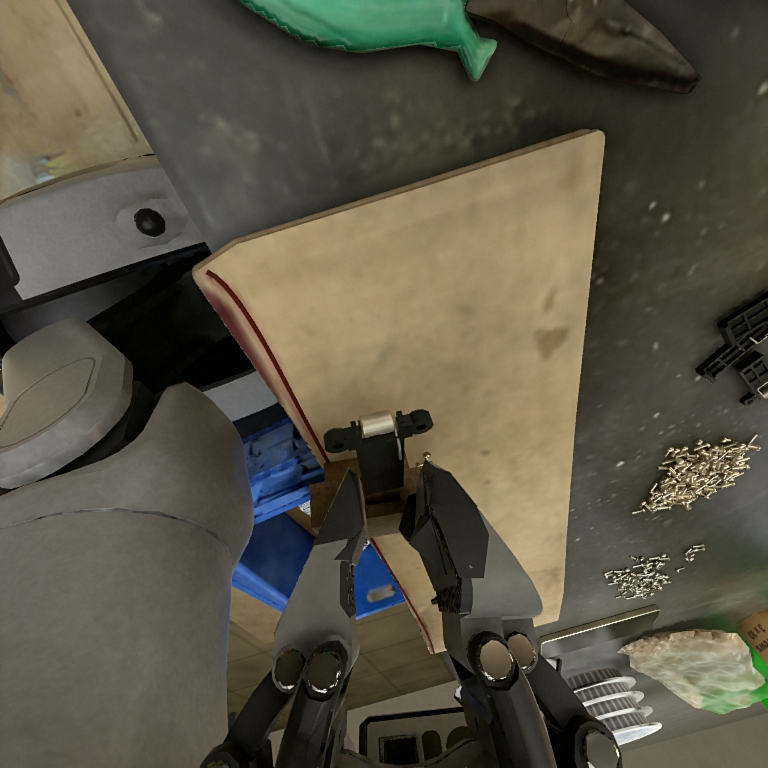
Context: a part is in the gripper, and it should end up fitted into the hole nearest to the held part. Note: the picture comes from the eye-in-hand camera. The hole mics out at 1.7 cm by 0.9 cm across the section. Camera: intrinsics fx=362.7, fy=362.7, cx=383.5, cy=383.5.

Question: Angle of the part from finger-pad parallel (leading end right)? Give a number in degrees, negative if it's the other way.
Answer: 0.0

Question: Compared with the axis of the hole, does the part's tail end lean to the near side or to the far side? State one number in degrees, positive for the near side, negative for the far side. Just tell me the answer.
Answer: -5.4

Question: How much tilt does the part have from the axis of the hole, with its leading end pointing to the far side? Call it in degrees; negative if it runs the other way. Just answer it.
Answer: -5.4

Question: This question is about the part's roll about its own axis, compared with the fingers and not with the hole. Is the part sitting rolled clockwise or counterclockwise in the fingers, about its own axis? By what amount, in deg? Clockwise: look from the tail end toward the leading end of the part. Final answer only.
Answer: 9.9° counterclockwise

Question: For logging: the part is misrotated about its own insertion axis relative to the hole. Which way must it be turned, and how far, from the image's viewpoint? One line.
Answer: clockwise 4.6 degrees

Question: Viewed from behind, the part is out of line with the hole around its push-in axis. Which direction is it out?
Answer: Counterclockwise

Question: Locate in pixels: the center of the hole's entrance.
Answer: (382, 491)

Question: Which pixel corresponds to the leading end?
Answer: (382, 484)

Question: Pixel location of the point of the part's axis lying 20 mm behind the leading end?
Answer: (380, 461)

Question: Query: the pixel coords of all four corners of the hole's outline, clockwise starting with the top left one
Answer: (360, 484), (401, 477), (405, 499), (363, 506)

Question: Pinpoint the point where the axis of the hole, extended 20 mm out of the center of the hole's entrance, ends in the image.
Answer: (381, 476)

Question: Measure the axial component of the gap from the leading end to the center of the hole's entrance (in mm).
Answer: 10.2

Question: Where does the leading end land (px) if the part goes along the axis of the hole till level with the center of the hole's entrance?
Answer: (383, 491)

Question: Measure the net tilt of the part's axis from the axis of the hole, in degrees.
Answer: 5.4
